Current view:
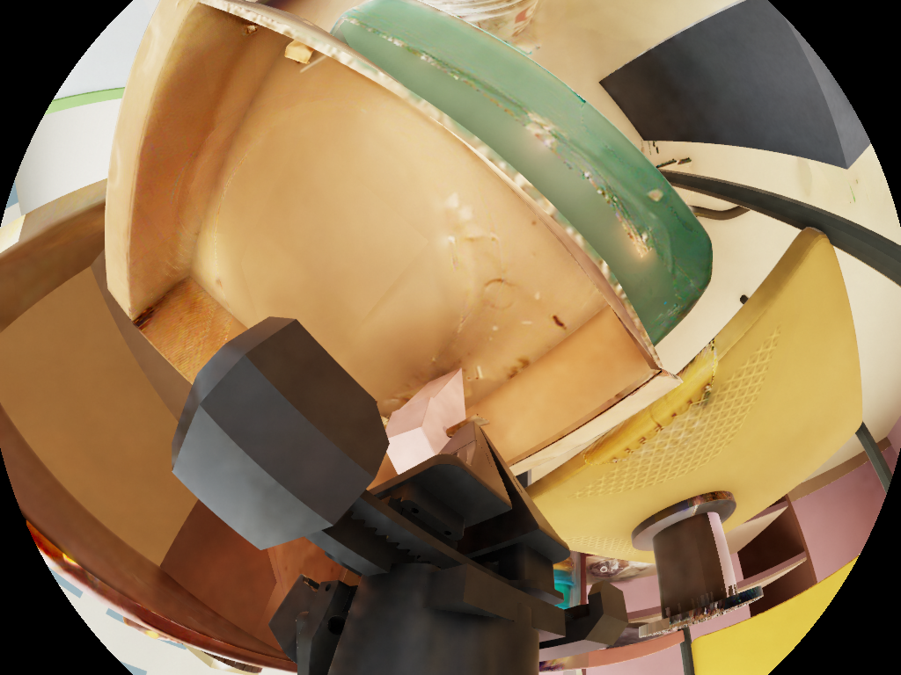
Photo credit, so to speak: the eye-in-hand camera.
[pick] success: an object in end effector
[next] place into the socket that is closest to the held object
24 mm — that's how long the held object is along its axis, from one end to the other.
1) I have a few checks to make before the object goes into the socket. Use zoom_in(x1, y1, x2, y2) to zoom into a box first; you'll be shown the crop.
zoom_in(410, 390, 510, 490)
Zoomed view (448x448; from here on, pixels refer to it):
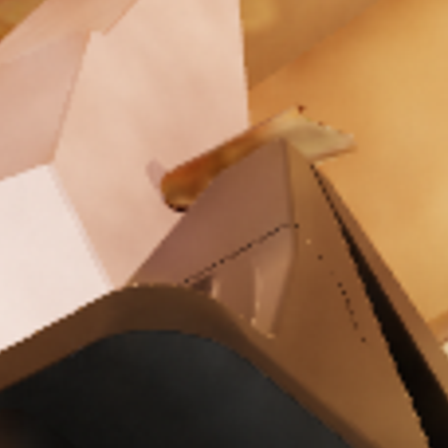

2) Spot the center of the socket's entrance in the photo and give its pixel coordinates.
(168, 189)

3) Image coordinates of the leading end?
(164, 190)

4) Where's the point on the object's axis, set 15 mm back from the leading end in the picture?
(278, 151)

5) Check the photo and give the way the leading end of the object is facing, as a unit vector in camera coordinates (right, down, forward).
[-0.89, 0.39, 0.24]

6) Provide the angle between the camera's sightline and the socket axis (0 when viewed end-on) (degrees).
57°

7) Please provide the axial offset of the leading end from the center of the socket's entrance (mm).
1.1 mm

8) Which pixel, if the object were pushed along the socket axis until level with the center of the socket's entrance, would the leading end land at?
(156, 193)

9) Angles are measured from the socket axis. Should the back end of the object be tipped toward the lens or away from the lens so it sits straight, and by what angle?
Toward the lens, 12°

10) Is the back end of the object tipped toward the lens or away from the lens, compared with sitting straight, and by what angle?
Away from the lens, 12°

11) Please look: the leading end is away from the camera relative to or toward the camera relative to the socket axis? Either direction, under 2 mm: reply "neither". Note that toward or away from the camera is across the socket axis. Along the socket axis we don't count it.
Toward
